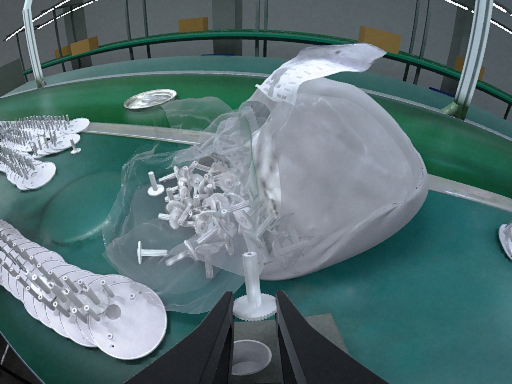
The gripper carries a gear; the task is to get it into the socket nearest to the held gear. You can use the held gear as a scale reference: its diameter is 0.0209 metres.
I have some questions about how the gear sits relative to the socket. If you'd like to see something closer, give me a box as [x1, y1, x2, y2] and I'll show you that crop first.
[180, 204, 360, 384]
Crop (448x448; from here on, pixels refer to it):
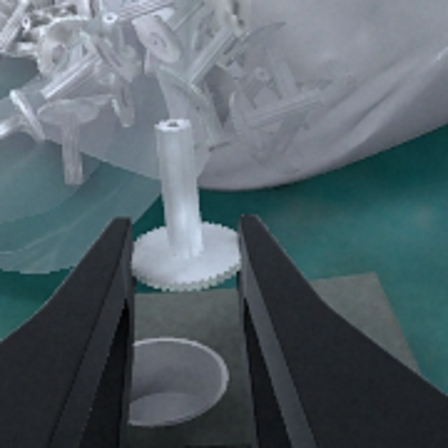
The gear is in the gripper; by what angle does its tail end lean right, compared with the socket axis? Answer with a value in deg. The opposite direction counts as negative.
0
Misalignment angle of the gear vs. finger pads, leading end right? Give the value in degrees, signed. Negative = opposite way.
4
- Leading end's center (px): [187, 263]
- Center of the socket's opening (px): [158, 378]
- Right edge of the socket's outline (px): [221, 371]
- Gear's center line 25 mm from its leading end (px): [174, 138]
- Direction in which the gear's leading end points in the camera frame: [0.08, 0.99, 0.11]
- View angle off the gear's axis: 56°
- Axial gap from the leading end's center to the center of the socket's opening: 28.2 mm
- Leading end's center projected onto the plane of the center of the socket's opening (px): [200, 375]
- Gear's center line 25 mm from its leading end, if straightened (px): [174, 136]
